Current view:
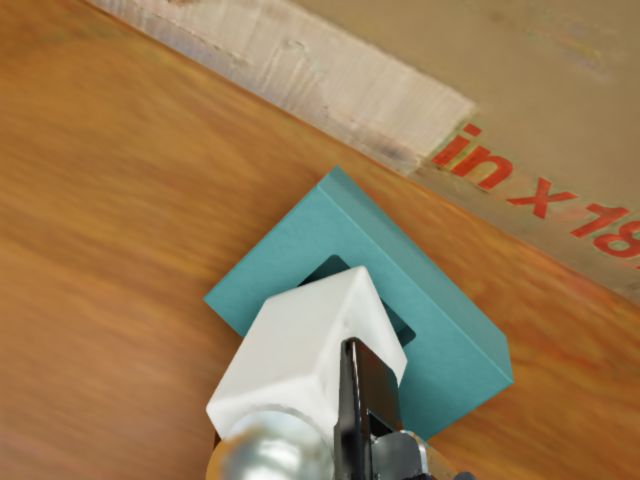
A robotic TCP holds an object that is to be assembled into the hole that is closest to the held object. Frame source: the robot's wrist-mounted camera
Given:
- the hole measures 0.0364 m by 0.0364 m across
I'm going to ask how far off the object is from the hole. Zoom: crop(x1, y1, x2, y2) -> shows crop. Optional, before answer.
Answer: crop(110, 90, 500, 480)
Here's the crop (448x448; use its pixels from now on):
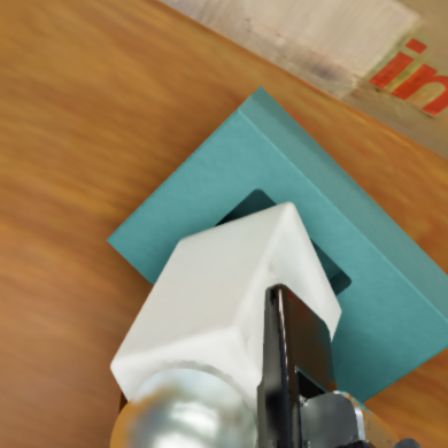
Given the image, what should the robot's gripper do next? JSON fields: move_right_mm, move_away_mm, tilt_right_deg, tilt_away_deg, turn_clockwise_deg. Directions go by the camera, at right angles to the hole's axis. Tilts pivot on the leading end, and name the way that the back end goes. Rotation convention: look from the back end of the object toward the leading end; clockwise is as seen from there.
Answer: {"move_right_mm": -0.2, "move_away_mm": 0.1, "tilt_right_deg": 1, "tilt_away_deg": 1, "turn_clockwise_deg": -21}
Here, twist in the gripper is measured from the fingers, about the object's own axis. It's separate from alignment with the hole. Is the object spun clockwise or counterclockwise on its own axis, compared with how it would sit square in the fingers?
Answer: clockwise
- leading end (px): (259, 274)
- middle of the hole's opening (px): (259, 273)
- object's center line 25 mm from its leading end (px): (238, 322)
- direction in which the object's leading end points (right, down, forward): [0.23, -0.31, 0.92]
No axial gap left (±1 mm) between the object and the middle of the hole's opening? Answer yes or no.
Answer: yes
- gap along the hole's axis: 0.6 mm
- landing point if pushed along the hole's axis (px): (260, 274)
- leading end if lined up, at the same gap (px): (259, 274)
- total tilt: 0.9°
